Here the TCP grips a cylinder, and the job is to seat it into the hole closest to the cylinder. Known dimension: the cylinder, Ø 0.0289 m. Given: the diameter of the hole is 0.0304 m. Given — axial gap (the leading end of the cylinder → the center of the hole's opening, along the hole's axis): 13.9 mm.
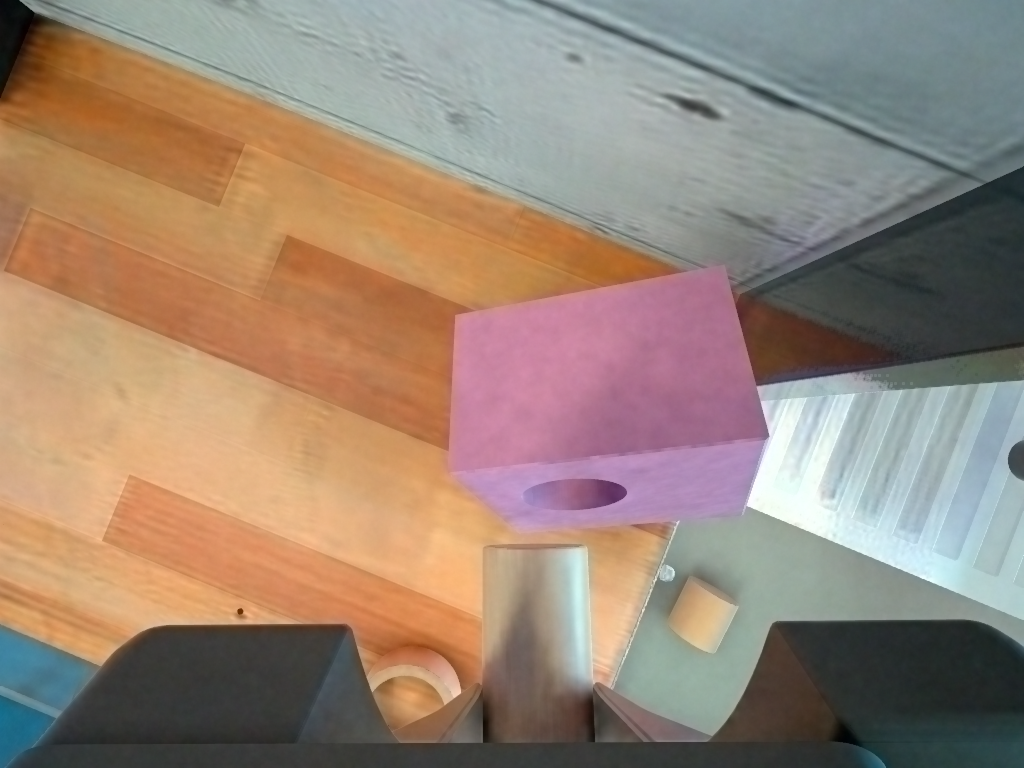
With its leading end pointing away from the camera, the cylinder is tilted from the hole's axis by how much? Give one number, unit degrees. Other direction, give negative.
-14

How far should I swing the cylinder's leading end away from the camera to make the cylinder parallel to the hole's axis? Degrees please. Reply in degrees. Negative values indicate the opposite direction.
14

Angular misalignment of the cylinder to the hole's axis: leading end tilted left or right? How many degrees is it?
1° right

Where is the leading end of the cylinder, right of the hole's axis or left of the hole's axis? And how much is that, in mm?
11.8 mm left

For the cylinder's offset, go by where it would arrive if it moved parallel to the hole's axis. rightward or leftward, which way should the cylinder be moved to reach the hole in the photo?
rightward
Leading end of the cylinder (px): (534, 545)
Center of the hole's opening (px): (573, 495)
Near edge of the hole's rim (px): (574, 478)
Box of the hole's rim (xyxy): [521, 478, 627, 510]
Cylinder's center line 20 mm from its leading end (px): (536, 623)
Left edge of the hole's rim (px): (521, 497)
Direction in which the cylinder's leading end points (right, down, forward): [-0.01, -0.97, 0.25]
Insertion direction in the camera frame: [-0.01, -0.88, 0.48]
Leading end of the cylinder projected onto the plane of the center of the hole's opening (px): (533, 496)
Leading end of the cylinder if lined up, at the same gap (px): (577, 544)
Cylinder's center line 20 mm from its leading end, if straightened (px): (537, 624)
